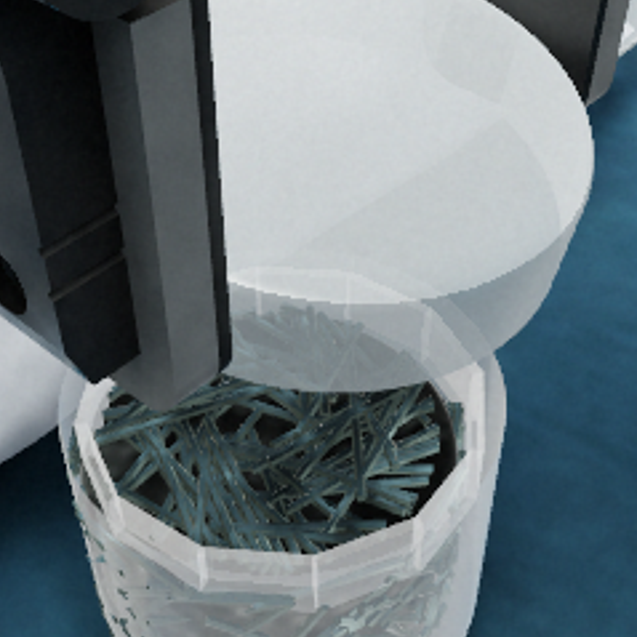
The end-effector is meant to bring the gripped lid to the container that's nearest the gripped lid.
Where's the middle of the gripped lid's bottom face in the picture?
(312,189)
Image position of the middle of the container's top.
(282,397)
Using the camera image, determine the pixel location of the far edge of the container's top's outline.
(281,265)
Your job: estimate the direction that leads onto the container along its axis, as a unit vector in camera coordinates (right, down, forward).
[0.01, 0.70, 0.72]
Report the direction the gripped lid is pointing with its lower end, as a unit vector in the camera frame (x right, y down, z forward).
[-0.13, 0.61, 0.79]
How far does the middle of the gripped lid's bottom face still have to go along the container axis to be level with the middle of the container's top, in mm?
23.4 mm
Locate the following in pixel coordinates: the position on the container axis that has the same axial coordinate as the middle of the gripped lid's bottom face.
(276,238)
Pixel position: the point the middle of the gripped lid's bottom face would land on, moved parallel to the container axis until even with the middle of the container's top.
(314,348)
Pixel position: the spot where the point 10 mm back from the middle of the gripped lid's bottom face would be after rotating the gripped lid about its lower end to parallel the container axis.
(311,108)
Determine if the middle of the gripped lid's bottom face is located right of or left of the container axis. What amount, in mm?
Right, 3.9 mm
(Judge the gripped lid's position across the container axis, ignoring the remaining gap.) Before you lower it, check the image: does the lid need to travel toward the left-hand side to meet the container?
Yes
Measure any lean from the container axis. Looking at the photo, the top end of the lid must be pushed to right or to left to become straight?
left
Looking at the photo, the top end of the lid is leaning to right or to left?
right
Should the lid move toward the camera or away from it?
toward
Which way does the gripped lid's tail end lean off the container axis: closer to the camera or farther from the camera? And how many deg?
Closer, 7°
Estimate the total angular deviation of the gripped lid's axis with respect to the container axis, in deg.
10°
